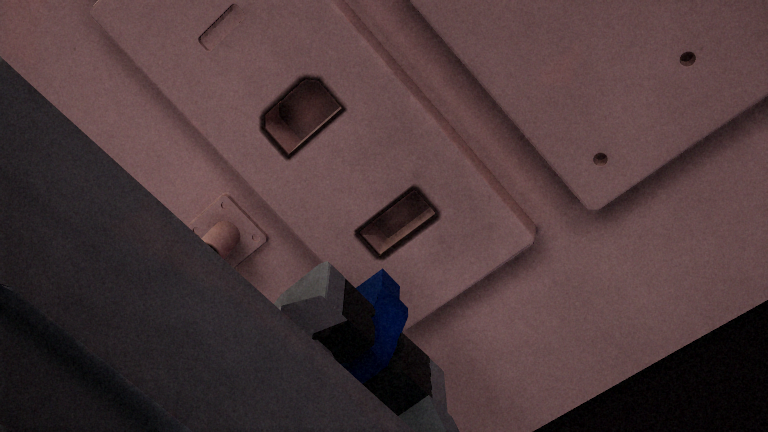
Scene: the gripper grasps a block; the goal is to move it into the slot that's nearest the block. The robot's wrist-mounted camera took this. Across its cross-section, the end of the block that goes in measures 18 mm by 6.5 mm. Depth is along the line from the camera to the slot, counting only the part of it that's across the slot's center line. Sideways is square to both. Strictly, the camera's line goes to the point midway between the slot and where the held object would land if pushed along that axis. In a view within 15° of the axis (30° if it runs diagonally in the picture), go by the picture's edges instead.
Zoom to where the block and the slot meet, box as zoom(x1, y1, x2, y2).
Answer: zoom(200, 120, 490, 410)
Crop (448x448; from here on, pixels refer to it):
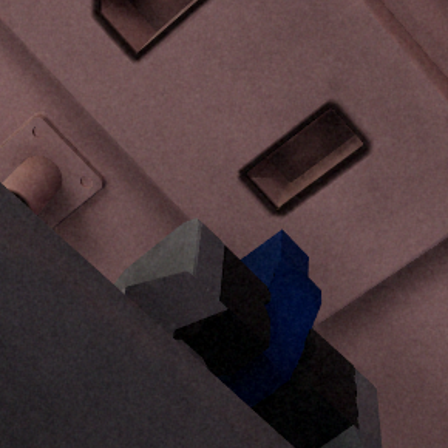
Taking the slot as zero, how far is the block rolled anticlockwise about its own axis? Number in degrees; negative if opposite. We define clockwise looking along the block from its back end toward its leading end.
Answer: -1.8
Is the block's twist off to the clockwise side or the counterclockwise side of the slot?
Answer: clockwise
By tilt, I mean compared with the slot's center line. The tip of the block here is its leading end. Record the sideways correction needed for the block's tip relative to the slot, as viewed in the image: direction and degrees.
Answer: Right, 10.5°
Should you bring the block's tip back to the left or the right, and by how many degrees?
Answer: The right, 10.5°
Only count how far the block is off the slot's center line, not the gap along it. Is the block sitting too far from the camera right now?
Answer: Yes
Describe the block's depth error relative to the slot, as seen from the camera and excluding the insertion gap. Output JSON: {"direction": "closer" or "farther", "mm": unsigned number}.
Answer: {"direction": "farther", "mm": 7}
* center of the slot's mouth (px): (303, 160)
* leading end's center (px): (251, 274)
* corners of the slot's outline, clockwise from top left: (243, 174), (330, 107), (365, 145), (277, 211)
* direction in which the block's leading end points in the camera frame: [0.03, -0.46, 0.88]
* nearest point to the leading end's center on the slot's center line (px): (267, 236)
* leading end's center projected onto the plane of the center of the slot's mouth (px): (288, 195)
